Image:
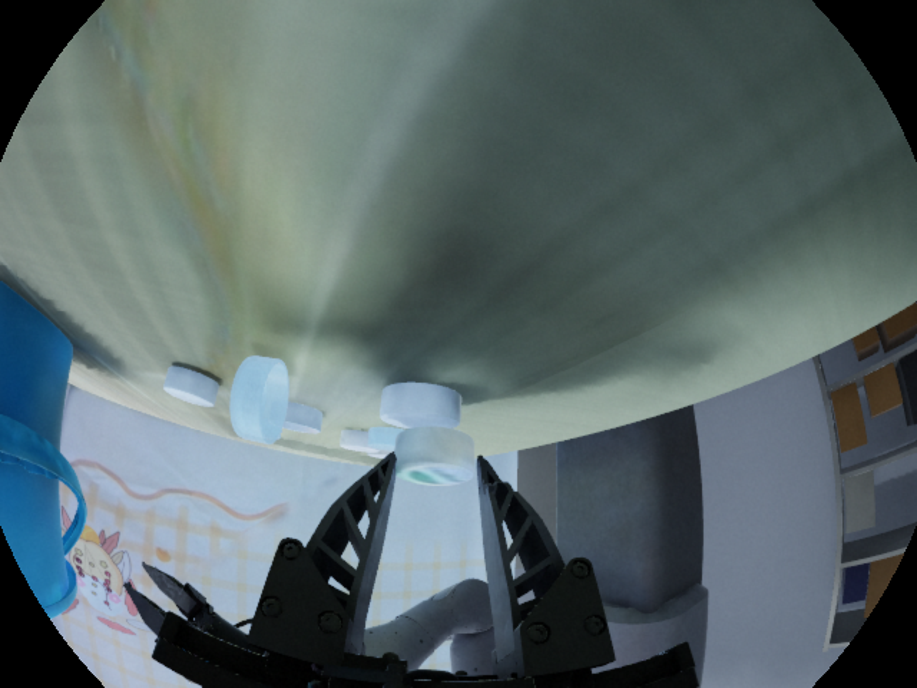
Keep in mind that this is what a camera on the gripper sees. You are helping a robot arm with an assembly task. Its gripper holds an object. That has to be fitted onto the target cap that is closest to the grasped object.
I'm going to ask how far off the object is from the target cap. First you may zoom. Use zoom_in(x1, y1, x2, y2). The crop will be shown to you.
zoom_in(350, 340, 580, 570)
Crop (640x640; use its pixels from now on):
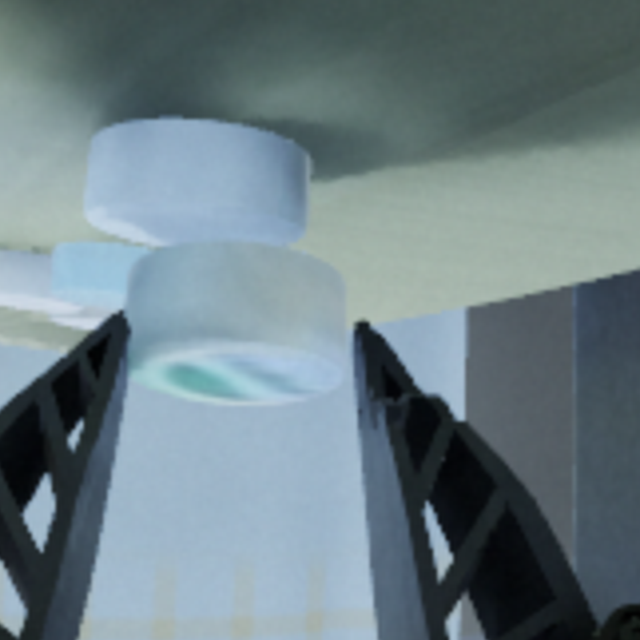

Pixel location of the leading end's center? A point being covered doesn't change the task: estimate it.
(237, 284)

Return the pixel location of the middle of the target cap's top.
(194, 232)

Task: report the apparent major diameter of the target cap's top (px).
221 px

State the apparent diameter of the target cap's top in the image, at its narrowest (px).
45 px

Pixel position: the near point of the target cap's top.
(193, 206)

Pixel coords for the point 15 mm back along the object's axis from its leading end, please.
(232, 379)

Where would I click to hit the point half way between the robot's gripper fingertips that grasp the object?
(248, 322)

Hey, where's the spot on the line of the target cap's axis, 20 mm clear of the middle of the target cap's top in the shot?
(185, 362)

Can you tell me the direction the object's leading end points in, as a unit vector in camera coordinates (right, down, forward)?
[0.02, -0.78, 0.63]

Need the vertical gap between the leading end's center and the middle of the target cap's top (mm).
8 mm

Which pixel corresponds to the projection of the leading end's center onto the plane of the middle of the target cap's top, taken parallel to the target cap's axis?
(240, 235)

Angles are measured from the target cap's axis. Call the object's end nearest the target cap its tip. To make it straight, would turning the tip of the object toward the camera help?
Yes

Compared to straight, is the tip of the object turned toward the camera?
No

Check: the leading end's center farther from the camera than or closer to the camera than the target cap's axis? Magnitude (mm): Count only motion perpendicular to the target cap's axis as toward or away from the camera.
Unclear from this view: probably between 7 mm closer and 6 mm farther. A closer look or another angle would help.
